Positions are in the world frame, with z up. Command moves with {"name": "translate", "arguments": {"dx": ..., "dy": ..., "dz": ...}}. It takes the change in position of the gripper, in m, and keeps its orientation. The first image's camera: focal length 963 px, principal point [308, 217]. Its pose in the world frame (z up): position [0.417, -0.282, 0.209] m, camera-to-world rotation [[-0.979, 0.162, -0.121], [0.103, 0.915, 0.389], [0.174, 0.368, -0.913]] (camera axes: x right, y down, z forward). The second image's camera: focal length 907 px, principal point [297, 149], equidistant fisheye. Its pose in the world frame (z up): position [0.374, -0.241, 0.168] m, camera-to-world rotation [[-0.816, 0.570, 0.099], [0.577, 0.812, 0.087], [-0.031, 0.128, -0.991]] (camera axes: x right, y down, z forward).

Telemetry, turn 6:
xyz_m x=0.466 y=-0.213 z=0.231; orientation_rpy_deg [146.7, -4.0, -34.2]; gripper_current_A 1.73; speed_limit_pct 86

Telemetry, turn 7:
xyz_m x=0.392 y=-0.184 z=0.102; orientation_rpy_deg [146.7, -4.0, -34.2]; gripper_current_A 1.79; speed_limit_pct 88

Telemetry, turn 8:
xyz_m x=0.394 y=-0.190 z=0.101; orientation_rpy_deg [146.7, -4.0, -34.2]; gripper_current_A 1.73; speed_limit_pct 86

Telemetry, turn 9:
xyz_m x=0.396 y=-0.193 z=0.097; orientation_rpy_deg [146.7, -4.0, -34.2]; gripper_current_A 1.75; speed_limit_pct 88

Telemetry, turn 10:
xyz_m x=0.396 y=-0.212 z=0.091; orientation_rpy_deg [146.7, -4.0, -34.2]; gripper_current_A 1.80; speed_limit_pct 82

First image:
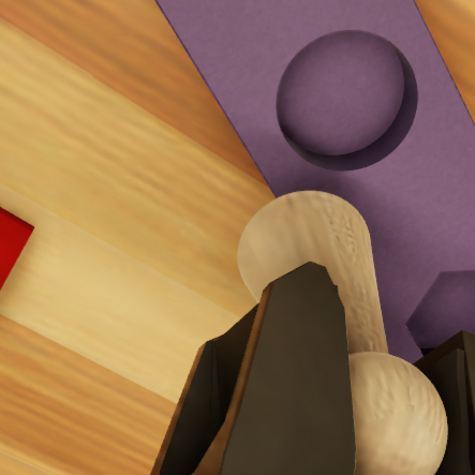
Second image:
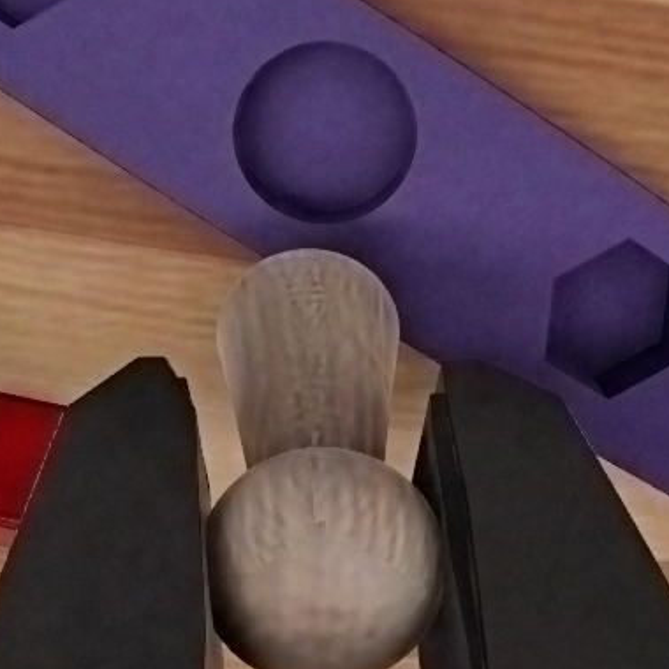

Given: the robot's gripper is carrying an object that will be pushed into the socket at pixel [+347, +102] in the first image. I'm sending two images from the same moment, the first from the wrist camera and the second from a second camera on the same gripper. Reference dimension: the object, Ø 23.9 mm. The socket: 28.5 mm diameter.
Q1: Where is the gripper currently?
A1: x=0.396 y=-0.212 z=0.091
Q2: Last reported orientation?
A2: [146.7, -4.0, -34.2]
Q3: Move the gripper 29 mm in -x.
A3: {"name": "translate", "arguments": {"dx": -0.029, "dy": 0.000, "dz": 0.000}}
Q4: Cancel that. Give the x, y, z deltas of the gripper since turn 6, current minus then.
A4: x=-0.070 y=0.001 z=-0.140
